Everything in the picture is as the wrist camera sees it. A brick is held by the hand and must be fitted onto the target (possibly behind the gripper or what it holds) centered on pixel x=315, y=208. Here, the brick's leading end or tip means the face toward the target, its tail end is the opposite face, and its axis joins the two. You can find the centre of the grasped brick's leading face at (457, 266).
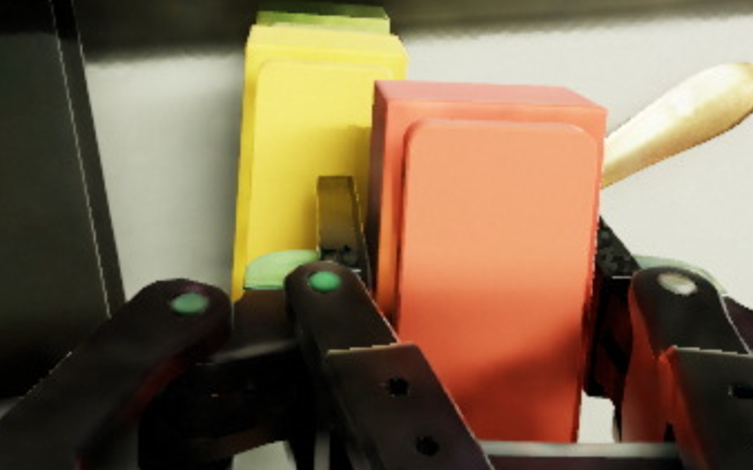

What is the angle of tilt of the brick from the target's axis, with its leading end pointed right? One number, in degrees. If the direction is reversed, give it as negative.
-2.1
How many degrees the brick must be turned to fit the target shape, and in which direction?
1.8° clockwise
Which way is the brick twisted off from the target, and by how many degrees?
Counterclockwise, 1.8°
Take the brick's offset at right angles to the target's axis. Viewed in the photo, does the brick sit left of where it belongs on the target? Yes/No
No
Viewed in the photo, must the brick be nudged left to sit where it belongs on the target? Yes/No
Yes
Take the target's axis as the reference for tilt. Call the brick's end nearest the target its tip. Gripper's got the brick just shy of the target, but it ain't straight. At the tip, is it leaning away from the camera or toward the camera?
Away
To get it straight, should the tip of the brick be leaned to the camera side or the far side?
Lean it 4.8° to the camera side.
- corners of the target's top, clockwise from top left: (255, 60), (398, 70), (370, 346), (238, 336)
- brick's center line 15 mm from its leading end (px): (476, 302)
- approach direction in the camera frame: [0.03, -0.23, 0.97]
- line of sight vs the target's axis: 22.6°
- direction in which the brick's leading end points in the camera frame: [0.01, -0.14, 0.99]
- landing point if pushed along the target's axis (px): (436, 208)
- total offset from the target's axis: 23.9 mm
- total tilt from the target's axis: 5.2°
